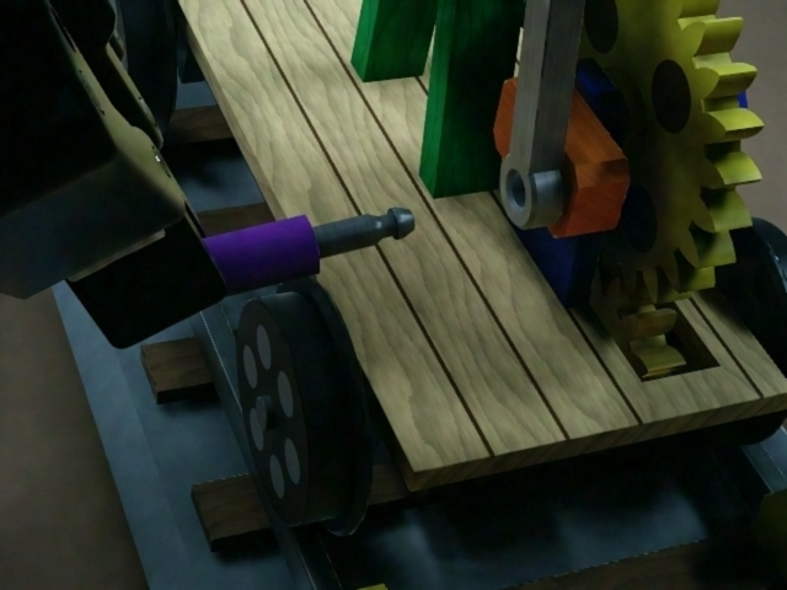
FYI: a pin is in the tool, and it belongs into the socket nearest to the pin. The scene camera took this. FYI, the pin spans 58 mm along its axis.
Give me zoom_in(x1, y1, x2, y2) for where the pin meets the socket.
zoom_in(230, 0, 590, 360)
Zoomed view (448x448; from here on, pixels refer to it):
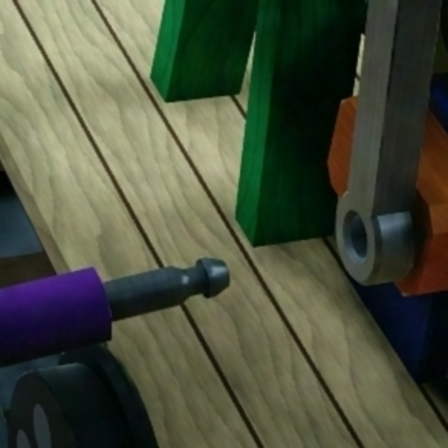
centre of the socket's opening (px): (355, 237)
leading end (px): (225, 273)
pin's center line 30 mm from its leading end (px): (32, 320)
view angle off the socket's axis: 65°
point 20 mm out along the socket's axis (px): (233, 257)
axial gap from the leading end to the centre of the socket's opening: 21 mm
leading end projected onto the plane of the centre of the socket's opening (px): (351, 252)
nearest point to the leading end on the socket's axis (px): (228, 258)
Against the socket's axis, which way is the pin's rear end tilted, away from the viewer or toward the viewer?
away
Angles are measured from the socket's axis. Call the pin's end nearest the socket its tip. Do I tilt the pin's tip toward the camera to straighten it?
No.
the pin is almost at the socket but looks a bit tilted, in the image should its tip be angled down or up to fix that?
its tip should be angled down.
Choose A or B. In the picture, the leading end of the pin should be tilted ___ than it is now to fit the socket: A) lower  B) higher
A
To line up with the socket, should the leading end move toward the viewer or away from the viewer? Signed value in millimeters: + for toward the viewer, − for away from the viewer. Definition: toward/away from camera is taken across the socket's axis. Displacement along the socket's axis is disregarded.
2
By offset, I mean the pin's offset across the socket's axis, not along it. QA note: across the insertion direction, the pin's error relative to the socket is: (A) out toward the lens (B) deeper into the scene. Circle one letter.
B
